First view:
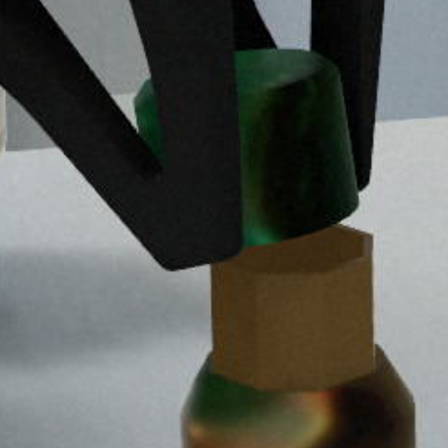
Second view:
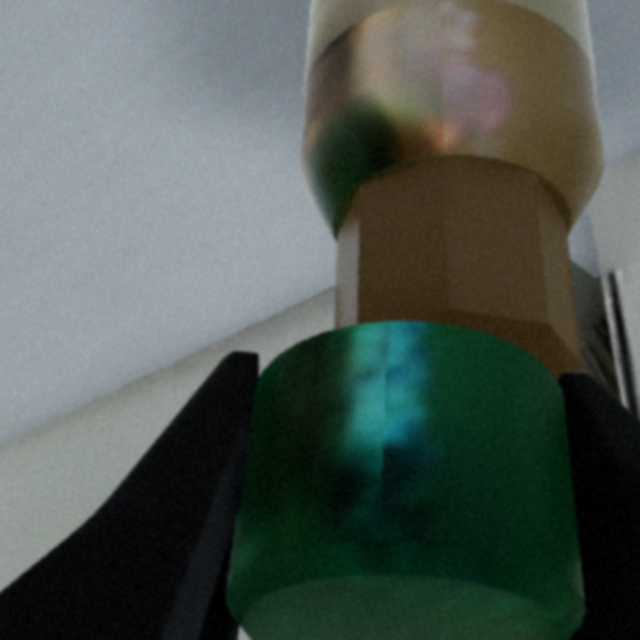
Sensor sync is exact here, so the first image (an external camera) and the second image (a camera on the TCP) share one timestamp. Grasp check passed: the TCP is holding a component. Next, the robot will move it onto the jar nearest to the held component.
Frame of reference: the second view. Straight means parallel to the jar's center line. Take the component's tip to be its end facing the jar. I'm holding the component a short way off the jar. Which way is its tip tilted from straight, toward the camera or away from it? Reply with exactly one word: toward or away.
away
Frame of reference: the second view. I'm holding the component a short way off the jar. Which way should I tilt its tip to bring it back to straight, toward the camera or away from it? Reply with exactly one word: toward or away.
toward
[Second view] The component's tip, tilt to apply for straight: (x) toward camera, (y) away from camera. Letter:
x
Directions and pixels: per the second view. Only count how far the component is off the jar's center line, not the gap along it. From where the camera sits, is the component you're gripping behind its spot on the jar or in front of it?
In front
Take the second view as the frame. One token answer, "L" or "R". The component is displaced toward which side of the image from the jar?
L
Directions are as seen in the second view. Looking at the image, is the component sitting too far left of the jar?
Yes
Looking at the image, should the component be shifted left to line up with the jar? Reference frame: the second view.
No
